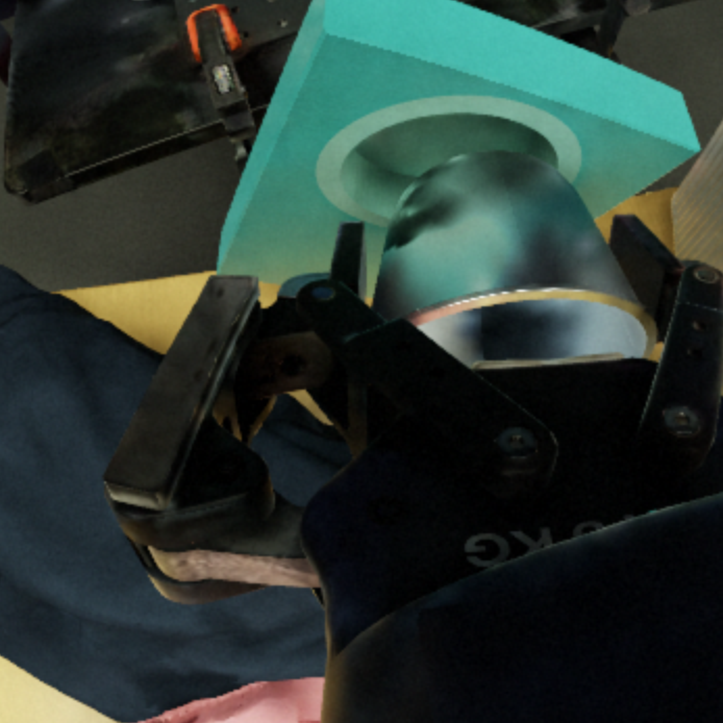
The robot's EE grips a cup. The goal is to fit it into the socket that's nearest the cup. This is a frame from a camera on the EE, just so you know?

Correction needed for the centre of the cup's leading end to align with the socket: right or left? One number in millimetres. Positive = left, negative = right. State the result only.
9.7

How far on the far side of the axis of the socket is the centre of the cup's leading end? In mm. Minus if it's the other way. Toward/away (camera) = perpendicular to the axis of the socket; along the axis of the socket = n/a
11.8

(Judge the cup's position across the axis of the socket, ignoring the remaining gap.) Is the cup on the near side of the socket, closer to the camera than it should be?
No

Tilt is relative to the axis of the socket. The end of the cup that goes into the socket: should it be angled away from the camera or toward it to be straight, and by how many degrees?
Toward the camera, 15°
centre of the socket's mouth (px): (449, 178)
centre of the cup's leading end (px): (483, 213)
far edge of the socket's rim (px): (455, 223)
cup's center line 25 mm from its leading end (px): (494, 278)
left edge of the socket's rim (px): (343, 187)
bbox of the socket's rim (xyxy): [341, 113, 557, 224]
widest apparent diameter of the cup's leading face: 177 px
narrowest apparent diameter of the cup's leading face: 117 px
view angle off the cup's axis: 49 degrees
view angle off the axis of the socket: 61 degrees
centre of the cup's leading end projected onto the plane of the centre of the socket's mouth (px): (481, 193)
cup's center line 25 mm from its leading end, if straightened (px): (490, 288)
